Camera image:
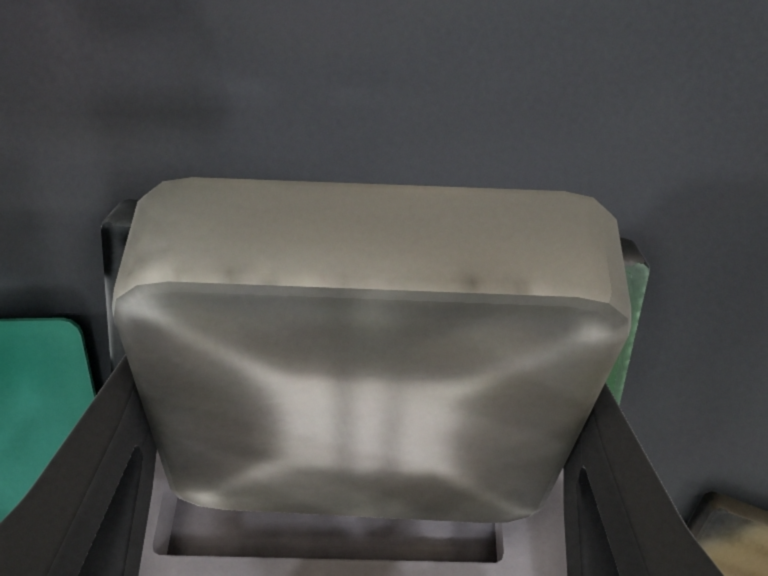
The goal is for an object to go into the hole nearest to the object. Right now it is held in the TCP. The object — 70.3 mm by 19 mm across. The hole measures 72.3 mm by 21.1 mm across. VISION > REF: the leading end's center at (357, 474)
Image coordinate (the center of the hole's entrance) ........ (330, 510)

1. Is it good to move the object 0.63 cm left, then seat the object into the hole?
Not yet. Tilt the object's rear end 3° left and 4° farther from the camera, pivoting on its leading end. Then make that move, and guide it straight in.
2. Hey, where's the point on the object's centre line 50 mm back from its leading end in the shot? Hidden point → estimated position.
(366, 338)
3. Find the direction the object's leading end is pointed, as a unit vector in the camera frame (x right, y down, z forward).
[-0.05, 0.59, 0.80]
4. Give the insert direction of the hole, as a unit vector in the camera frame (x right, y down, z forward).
[0.00, 0.64, 0.77]
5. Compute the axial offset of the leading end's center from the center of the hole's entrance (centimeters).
1.38 cm
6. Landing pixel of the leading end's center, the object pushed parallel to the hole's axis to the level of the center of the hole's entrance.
(359, 504)
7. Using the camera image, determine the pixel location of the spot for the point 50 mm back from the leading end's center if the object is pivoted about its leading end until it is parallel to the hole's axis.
(349, 323)
